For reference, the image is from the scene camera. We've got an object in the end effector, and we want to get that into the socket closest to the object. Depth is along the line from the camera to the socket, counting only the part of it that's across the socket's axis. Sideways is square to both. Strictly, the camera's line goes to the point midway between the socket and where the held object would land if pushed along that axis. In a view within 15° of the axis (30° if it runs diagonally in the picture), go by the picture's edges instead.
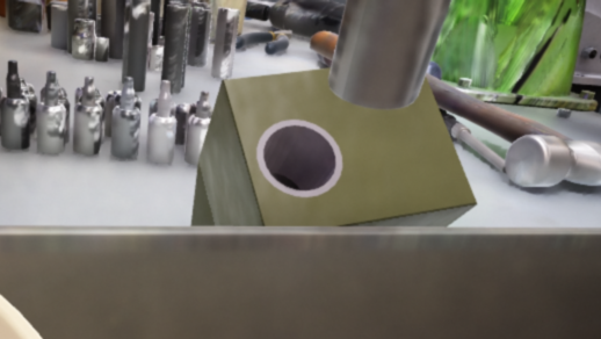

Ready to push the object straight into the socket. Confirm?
No. Tilt the object's back end 17° right and 22° toward the camera, pivoting on its leading end. Move the object 5 mm left and 6 mm away from the camera. Then guide it straight in.
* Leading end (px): (371,89)
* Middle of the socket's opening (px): (299,157)
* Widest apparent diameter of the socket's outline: 75 px
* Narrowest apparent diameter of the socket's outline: 63 px
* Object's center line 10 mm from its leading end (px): (386,39)
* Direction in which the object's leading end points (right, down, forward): [-0.07, 0.74, 0.67]
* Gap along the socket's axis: 41 mm
